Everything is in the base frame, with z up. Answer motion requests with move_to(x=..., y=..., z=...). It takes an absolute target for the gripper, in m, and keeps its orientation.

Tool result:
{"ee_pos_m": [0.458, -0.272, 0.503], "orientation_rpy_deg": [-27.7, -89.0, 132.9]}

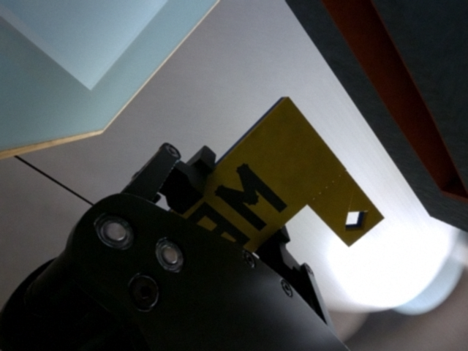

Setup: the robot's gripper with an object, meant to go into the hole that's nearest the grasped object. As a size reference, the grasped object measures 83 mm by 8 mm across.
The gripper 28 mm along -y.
move_to(x=0.458, y=-0.300, z=0.503)
